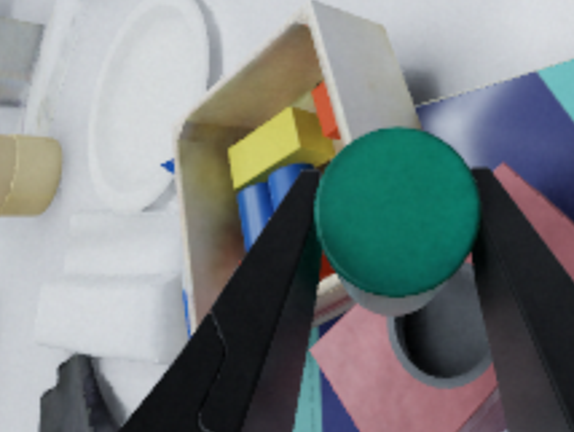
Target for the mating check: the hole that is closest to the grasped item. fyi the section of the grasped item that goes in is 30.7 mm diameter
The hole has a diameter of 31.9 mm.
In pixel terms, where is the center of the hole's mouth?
[444, 318]

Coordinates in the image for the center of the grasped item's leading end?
[392, 254]

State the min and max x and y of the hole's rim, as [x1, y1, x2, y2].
[394, 265, 495, 377]

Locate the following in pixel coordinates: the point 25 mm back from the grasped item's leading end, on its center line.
[392, 235]

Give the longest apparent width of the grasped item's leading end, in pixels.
119

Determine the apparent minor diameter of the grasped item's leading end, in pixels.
110

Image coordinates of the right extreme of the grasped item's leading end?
[448, 252]

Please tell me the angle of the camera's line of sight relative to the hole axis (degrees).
13

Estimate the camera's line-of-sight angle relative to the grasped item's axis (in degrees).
9

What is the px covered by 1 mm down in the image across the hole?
3.5

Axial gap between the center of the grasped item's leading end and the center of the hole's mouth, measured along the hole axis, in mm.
Unclear when looking along the axis: roughly 27 to 47 mm. A side view would settle it.

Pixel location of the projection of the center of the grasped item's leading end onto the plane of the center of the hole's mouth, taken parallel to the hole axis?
[416, 287]

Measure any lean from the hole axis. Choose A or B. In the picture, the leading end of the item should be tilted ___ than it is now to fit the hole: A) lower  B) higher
A

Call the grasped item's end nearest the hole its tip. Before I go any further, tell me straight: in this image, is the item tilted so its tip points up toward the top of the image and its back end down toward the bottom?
Yes

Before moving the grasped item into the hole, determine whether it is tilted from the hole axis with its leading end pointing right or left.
left

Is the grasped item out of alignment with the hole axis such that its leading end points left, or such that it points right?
left

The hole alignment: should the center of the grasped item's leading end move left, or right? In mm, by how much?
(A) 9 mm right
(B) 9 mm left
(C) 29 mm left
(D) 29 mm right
A

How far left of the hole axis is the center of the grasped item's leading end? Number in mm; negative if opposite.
9

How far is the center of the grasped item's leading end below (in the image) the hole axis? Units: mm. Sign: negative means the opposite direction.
-9

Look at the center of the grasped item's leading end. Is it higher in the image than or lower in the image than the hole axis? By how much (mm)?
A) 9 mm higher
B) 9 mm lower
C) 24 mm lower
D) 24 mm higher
A
